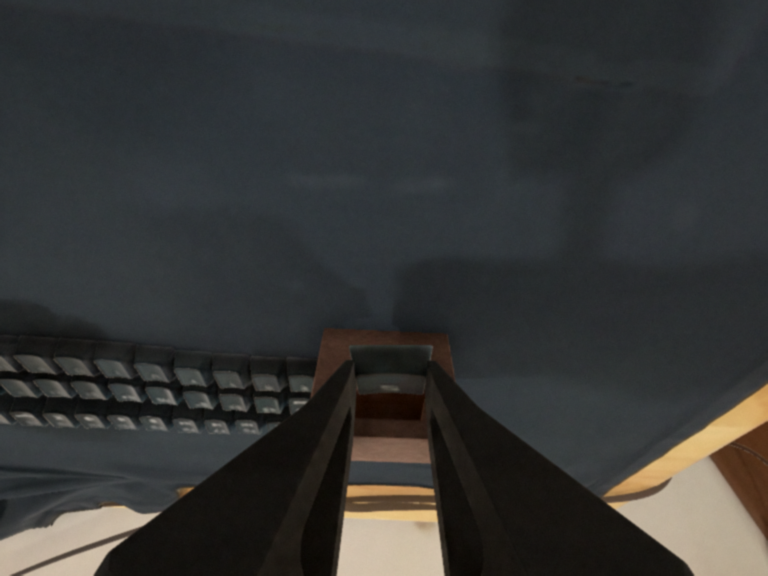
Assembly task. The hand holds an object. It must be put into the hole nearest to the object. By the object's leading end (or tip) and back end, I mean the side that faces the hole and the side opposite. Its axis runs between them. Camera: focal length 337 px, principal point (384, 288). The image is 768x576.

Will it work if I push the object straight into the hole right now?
Not yet. Tilt the object's back end 3 degrees right and 5 degrees away from the camera, pivoting on its leading end. Then slide it straight in.
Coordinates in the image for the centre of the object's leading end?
(390, 383)
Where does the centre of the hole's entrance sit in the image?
(388, 403)
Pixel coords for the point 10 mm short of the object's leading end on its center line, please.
(390, 368)
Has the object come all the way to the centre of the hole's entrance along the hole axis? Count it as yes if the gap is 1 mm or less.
No
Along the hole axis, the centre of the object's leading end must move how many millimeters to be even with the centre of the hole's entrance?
13.0 mm
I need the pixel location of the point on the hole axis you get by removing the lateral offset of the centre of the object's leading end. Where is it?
(390, 384)
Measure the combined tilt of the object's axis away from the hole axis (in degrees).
6
